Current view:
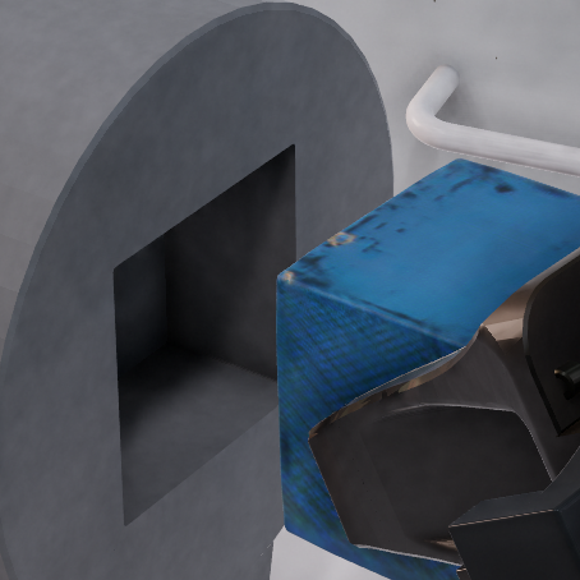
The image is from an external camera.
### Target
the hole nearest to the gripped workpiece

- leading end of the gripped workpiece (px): (369, 341)
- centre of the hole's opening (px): (210, 333)
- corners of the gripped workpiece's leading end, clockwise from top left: (271, 273), (457, 152), (457, 402), (280, 532)
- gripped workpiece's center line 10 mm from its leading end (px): (417, 359)
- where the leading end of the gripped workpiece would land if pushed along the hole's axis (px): (223, 288)
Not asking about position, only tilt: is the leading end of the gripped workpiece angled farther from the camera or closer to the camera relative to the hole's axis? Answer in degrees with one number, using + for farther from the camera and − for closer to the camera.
4
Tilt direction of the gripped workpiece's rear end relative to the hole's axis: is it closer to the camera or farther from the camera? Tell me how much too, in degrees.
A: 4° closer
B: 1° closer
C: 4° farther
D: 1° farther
A
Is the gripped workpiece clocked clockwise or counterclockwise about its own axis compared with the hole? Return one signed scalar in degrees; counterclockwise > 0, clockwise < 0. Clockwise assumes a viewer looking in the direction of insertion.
0
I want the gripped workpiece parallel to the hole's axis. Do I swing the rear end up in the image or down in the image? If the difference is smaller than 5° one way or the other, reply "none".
none
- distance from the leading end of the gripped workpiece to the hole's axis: 8.1 mm
